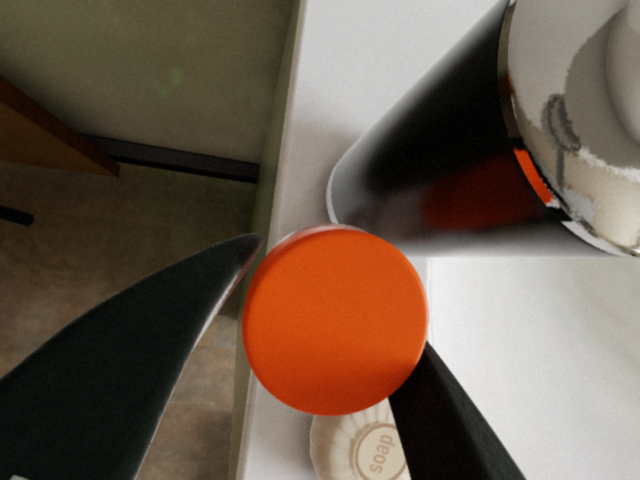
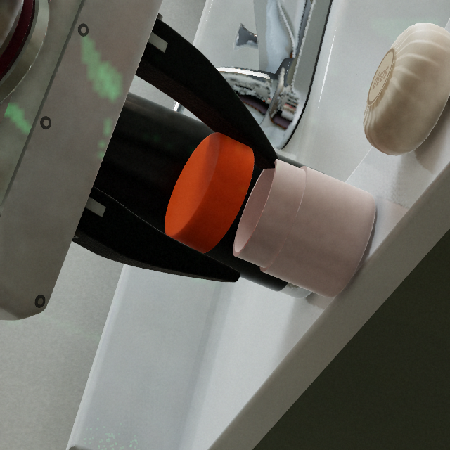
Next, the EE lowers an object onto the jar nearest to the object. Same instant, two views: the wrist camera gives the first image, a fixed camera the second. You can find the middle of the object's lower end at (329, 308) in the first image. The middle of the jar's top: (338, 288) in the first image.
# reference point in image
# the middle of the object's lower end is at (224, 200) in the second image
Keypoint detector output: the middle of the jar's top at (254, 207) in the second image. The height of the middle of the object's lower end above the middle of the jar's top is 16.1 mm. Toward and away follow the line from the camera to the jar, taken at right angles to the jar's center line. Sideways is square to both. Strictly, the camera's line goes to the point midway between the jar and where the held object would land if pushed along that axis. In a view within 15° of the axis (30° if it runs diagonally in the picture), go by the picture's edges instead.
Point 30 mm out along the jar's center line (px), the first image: (367, 297)
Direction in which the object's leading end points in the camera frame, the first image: [-0.16, -0.09, 0.98]
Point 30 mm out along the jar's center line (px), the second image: (196, 183)
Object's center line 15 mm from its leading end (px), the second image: (196, 187)
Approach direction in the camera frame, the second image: [0.91, 0.37, 0.16]
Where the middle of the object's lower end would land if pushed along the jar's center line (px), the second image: (255, 212)
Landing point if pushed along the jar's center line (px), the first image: (318, 301)
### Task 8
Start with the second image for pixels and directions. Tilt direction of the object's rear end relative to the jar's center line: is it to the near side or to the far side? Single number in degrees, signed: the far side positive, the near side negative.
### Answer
-8
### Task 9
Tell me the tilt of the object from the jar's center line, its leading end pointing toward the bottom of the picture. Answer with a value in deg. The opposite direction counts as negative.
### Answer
3
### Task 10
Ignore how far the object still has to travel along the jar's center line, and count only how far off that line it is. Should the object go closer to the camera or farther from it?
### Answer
Farther
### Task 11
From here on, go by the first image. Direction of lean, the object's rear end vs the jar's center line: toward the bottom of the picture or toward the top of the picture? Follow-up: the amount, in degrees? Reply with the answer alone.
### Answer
Down, 9°
